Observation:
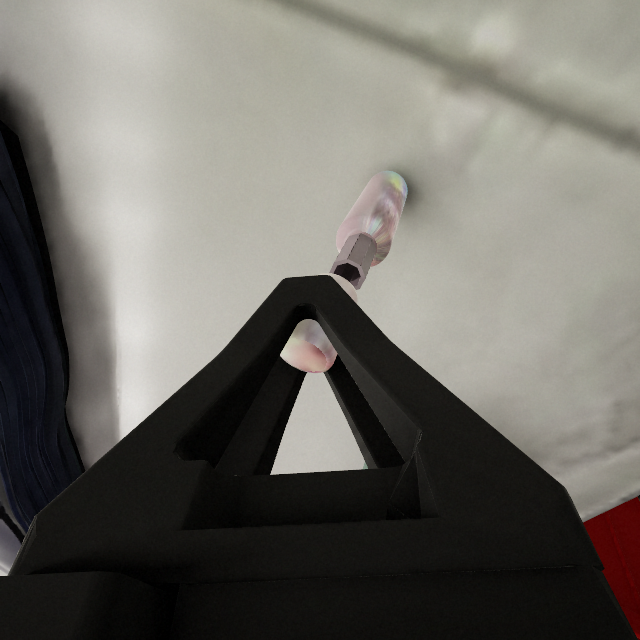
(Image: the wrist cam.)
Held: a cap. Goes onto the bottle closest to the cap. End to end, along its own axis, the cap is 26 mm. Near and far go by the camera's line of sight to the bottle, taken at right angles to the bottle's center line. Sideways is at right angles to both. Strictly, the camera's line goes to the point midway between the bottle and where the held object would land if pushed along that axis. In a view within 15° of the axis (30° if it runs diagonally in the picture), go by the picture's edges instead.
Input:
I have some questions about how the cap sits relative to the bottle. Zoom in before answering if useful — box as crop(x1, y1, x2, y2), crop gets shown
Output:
crop(260, 240, 420, 400)
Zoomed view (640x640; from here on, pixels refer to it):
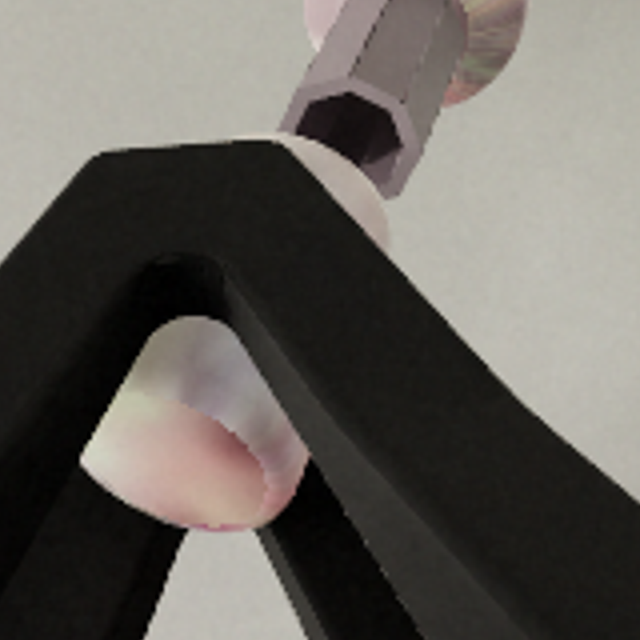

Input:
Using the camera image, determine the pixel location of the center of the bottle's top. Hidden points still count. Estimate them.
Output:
[348, 143]

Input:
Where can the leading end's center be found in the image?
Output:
[292, 211]

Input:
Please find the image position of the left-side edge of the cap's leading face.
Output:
[195, 164]

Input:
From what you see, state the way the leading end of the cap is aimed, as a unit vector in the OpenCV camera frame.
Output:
[0.33, -0.69, 0.64]

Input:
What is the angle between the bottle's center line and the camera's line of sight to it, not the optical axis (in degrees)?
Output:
31

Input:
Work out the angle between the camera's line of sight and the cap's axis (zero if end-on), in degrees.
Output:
46

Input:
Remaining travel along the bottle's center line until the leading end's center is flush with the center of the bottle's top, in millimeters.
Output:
12.6 mm

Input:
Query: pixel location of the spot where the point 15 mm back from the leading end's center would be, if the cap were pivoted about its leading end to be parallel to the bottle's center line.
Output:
[238, 318]

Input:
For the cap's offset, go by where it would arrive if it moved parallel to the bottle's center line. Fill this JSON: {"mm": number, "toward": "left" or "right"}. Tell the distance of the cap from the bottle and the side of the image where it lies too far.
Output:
{"mm": 1.7, "toward": "left"}

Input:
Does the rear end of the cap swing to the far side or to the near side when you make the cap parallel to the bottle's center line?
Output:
Near side
